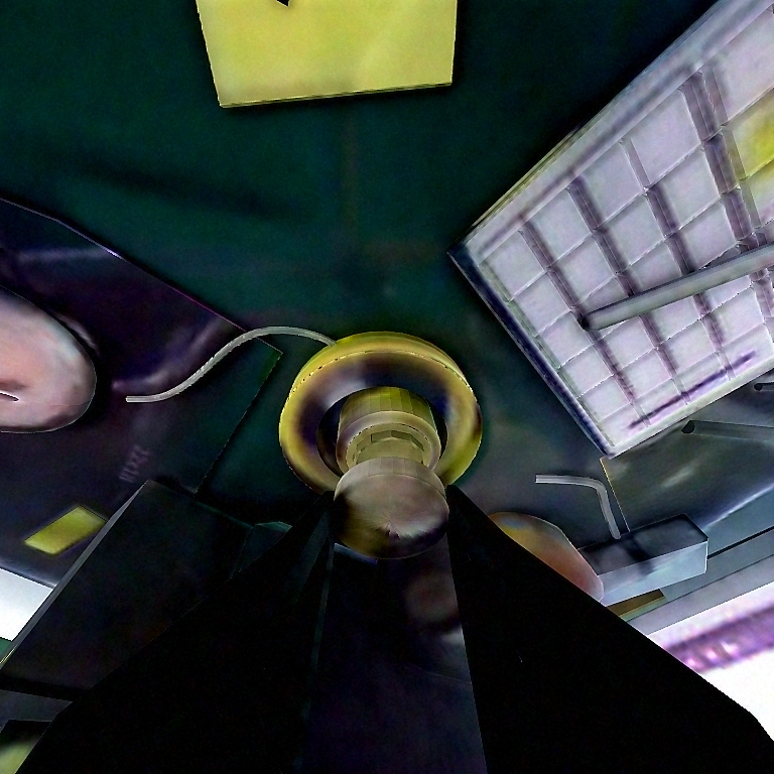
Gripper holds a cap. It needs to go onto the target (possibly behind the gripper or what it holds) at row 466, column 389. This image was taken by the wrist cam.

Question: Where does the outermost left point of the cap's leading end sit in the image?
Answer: (334, 503)

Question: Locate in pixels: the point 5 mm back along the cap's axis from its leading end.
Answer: (390, 512)

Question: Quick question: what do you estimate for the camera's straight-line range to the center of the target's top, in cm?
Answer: 14.6 cm

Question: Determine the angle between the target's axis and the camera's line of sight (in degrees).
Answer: 45.4 degrees

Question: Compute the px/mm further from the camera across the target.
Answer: 1.6

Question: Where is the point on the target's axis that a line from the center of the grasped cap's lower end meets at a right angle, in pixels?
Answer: (394, 520)

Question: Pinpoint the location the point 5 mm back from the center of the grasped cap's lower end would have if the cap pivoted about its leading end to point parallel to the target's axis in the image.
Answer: (390, 513)

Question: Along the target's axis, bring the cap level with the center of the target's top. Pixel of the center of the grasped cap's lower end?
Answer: (386, 448)

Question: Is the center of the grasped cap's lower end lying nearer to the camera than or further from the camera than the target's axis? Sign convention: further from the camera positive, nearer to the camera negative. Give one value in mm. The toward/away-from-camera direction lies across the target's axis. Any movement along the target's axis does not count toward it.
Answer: -10.8

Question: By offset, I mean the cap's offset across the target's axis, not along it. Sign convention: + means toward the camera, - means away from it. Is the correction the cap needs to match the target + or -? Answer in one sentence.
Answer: The correction is -.

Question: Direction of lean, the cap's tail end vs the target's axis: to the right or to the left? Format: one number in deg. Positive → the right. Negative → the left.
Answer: -2.9

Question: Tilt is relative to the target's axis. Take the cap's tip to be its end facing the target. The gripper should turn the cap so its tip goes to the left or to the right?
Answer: So the tip goes to the left.

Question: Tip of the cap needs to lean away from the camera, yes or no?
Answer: No

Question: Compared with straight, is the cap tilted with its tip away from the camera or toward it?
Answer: It's tilted with its tip away from the camera.
